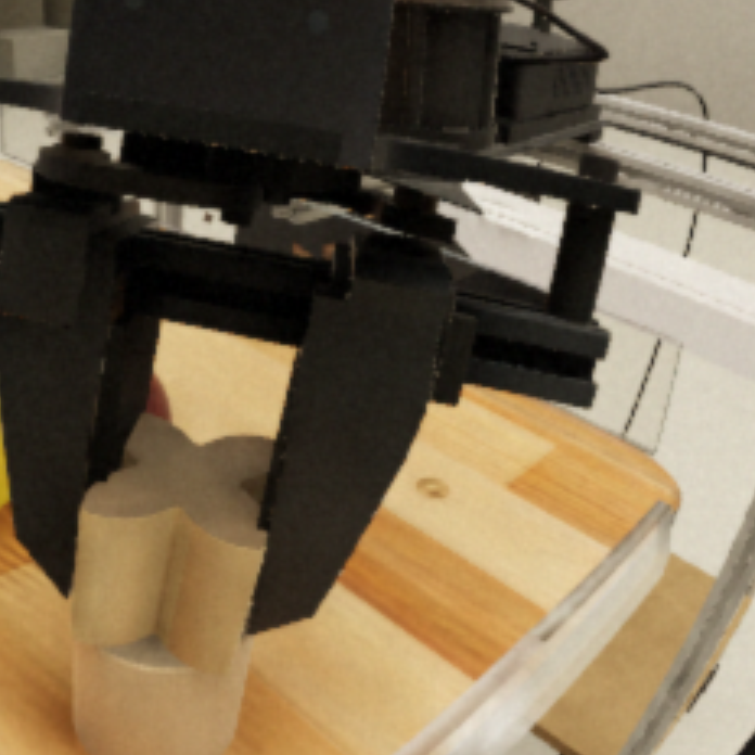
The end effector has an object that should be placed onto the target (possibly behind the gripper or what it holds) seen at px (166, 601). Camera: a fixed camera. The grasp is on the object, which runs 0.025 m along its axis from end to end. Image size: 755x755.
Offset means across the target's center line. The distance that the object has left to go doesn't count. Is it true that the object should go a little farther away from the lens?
Yes
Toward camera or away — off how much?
2 mm toward the camera.
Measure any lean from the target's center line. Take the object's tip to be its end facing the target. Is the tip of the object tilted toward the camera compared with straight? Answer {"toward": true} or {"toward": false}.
{"toward": false}
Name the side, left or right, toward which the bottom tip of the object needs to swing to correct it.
right
